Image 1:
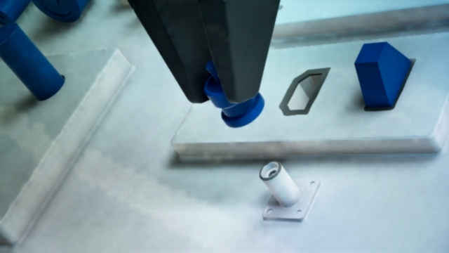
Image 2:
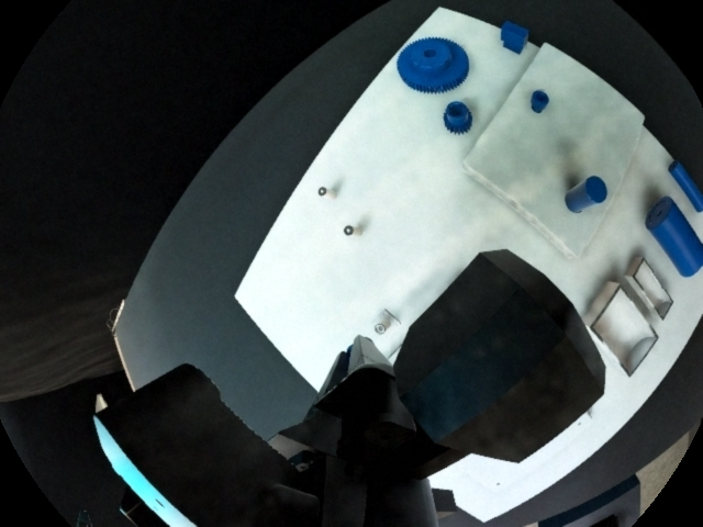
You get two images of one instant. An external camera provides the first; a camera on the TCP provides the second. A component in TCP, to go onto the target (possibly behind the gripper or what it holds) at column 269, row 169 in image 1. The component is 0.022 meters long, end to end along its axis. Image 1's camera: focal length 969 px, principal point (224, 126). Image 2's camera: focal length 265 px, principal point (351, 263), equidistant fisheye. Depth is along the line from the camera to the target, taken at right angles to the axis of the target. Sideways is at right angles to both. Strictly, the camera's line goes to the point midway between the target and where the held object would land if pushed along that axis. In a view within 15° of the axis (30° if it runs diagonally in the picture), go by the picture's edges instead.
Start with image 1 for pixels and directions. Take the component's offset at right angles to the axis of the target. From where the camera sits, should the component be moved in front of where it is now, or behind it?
behind
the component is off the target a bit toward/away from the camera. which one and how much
toward, 2.4 mm
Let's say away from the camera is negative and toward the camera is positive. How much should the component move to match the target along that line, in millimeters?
-2.4 mm
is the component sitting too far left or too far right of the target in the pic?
too far right
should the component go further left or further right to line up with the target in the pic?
further left
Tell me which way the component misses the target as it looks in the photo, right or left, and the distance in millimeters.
Right, 4.8 millimeters
